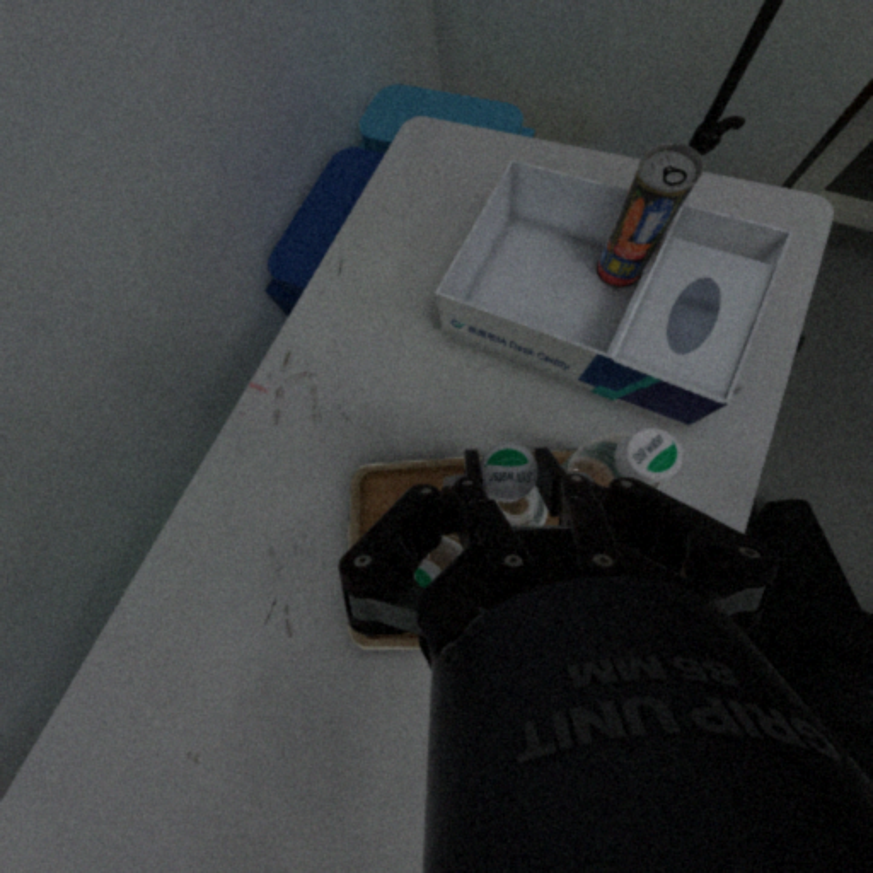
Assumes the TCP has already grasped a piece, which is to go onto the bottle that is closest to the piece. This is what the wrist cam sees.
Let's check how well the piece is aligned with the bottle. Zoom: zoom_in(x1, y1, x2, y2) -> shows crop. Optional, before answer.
zoom_in(380, 370, 560, 550)
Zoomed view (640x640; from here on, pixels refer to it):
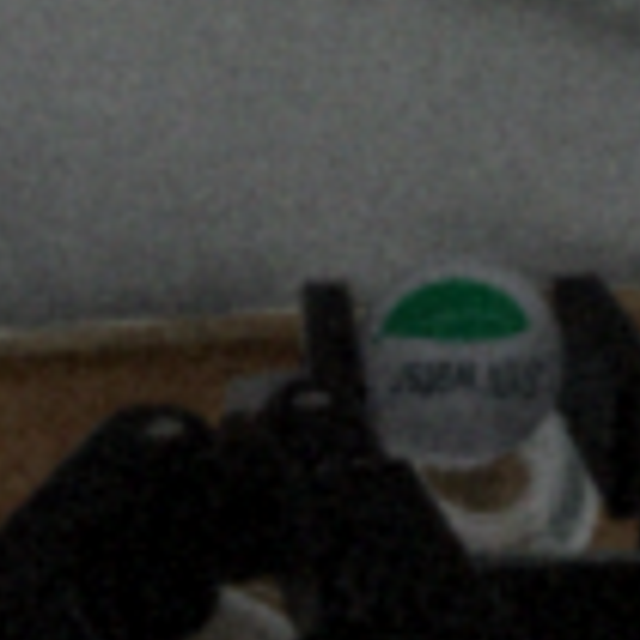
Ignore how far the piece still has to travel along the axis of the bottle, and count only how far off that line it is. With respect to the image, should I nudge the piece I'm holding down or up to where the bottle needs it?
down
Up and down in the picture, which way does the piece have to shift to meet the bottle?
Down
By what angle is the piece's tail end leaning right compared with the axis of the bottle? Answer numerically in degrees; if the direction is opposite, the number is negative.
4
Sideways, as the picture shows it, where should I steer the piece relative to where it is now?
Further right
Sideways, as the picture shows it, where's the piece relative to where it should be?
Too far left
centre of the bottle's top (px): (481, 448)
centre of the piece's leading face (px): (448, 367)
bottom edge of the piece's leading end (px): (452, 469)
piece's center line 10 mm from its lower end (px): (456, 359)
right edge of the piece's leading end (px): (549, 366)
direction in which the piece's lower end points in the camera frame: [0.06, 0.23, 0.97]
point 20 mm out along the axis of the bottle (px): (491, 436)
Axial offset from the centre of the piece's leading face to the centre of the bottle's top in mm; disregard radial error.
Hard to tell when looking along the axis: probably 0 to 18 mm. A side view would help.
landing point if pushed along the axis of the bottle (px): (444, 378)
